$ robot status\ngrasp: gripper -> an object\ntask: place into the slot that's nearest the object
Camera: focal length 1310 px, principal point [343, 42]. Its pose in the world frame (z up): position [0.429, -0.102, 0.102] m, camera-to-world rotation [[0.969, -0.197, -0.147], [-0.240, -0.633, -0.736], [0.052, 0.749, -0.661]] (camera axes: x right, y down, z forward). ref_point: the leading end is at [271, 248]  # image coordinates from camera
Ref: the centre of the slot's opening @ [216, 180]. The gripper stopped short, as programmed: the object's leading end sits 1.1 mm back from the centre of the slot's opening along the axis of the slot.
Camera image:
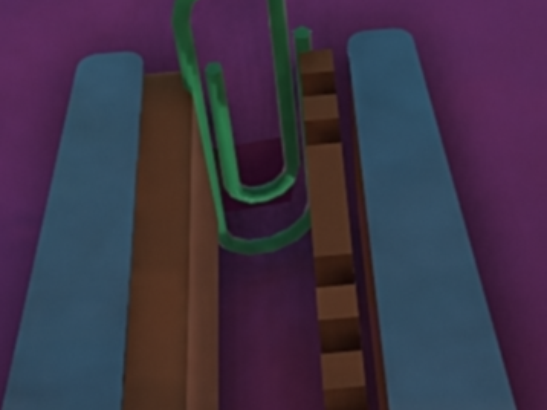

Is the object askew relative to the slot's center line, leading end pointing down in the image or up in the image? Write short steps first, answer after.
Leading end at [271, 248]
20 mm back along its center line: [248, 69]
If it were straight, that would be at [188, 136]
The difference has a component of 67.1 px up in the image
At about 15.08 px/mm, that's 67.1 / 15.08 = 4.4 mm
Its rear end leans asin(4.4 / 20) = 13° that way, so its leading end points down in the image
Final answer: down
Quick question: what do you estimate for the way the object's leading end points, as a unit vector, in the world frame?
[-0.21, -0.98, 0.00]
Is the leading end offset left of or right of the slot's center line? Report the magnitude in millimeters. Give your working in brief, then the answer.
Leading end at [271, 248], slot at [216, 180]
Gap along the axis ≈ 1.1 mm
Pushed straight in, it lands at [275, 253]
Its miss has a component of 62.2 px right
Scale that way ≈ 13.03 px/mm
Offset = 62.2 / 13.03 = 4.8 mm
Final answer: right, 4.8 mm
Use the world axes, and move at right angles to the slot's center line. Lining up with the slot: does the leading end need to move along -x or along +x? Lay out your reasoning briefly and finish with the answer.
Move right ≈ -4.8 mm, along [0.99, -0.05, 0.10]
Move down in the image ≈ -6.1 mm, along [-0.10, -0.21, 0.97]
x: -4.8 × 0.99 + -6.1 × -0.1 = -4.1 mm
Final answer: -x
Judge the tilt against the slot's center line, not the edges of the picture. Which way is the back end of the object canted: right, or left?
It's canted right.
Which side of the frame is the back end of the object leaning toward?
Right
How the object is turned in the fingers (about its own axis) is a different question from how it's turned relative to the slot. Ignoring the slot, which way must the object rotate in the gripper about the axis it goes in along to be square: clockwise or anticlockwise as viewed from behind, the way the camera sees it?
clockwise
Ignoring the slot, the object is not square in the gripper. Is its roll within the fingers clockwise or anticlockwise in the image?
Anticlockwise
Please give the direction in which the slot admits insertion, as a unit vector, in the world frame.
[-0.03, -0.98, -0.21]
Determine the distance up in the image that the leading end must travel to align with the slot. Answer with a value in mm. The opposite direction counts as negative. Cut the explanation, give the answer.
6.1
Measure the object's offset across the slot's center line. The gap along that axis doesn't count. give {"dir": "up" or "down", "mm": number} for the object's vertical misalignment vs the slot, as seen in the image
{"dir": "down", "mm": 6.1}
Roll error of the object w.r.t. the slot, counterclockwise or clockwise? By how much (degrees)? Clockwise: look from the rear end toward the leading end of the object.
counterclockwise, 15°
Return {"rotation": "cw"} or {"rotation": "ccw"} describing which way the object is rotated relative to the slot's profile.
{"rotation": "ccw"}
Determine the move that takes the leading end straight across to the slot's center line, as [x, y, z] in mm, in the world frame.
[-4.1, 1.5, -6.4]
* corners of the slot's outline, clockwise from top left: [137, 161], [293, 134], [298, 200], [138, 226]
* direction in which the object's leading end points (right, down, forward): [0.03, 0.66, 0.75]
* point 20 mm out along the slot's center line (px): [126, 60]
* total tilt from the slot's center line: 16°
